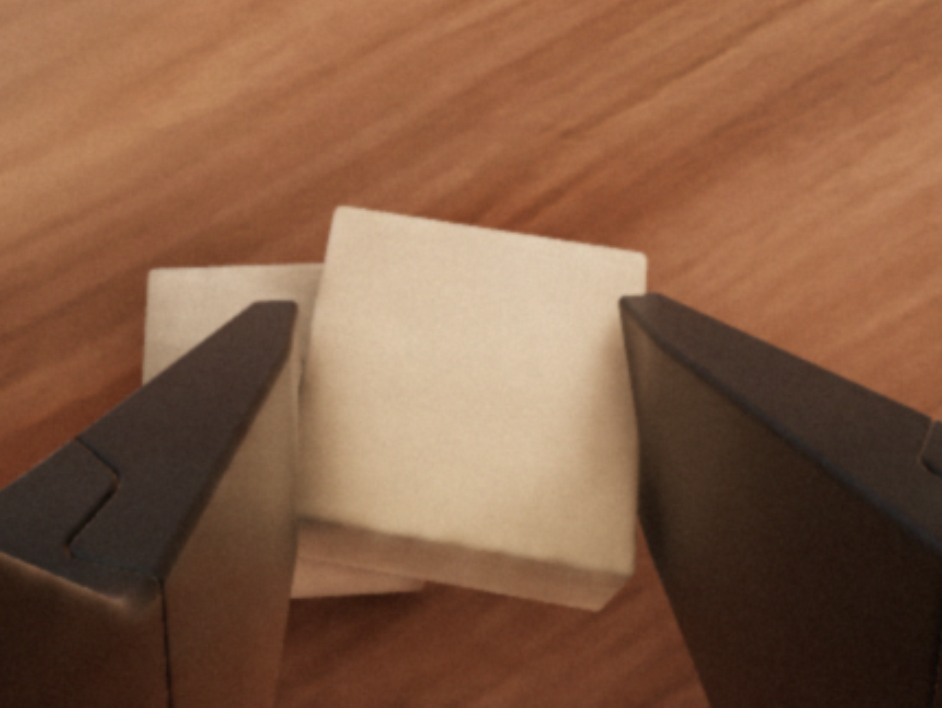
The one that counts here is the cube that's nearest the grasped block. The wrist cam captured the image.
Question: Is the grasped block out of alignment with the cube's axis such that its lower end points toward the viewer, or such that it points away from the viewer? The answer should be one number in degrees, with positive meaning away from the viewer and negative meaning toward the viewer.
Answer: -1
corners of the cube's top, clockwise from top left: (147, 265), (413, 255), (433, 540), (129, 552)
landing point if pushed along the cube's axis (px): (455, 440)
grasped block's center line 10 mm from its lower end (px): (466, 394)

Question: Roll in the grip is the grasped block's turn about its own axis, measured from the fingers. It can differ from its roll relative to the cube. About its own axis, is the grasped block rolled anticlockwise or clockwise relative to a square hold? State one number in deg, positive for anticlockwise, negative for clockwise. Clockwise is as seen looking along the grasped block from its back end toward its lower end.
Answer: -11
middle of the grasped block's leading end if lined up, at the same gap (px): (278, 381)

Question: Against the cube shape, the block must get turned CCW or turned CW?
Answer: CCW
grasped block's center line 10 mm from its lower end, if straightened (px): (466, 396)
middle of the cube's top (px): (280, 394)
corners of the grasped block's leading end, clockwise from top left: (336, 271), (617, 317), (601, 615), (280, 555)
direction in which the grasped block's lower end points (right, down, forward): [0.01, 0.56, 0.83]

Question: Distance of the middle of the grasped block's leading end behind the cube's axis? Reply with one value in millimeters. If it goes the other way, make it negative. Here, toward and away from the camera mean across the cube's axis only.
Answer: -4.2

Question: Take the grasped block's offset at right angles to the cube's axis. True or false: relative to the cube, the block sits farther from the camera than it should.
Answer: False
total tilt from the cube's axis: 1°
